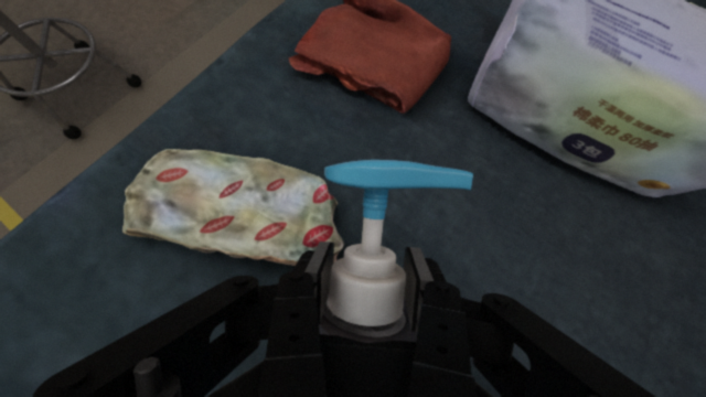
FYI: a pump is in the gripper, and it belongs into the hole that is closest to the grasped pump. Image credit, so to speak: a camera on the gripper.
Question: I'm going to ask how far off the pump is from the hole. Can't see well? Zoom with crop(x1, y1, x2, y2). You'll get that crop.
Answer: crop(190, 57, 530, 397)
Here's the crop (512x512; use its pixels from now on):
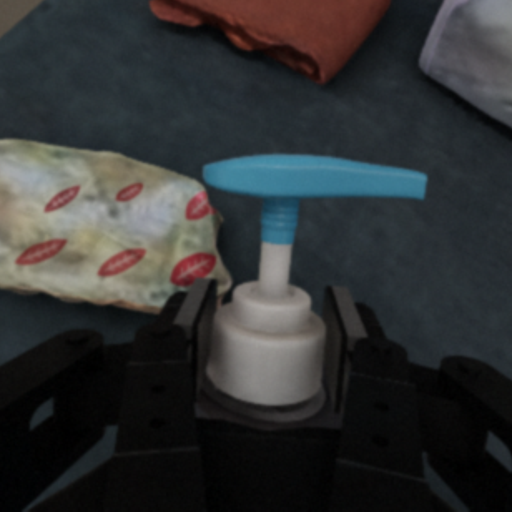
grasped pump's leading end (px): (264, 373)
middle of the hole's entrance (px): (259, 377)
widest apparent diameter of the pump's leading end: 113 px
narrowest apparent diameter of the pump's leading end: 55 px
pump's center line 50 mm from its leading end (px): (279, 218)
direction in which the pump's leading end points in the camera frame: [-0.08, 0.98, 0.15]
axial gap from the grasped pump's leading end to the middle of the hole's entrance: 5.3 mm
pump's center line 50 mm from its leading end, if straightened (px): (300, 222)
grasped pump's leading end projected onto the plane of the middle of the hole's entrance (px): (260, 388)
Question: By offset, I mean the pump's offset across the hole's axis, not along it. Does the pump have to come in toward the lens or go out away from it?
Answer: out
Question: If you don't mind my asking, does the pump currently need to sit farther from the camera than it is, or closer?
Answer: farther
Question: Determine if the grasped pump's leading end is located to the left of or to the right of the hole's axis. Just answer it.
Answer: right
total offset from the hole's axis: 6.3 mm
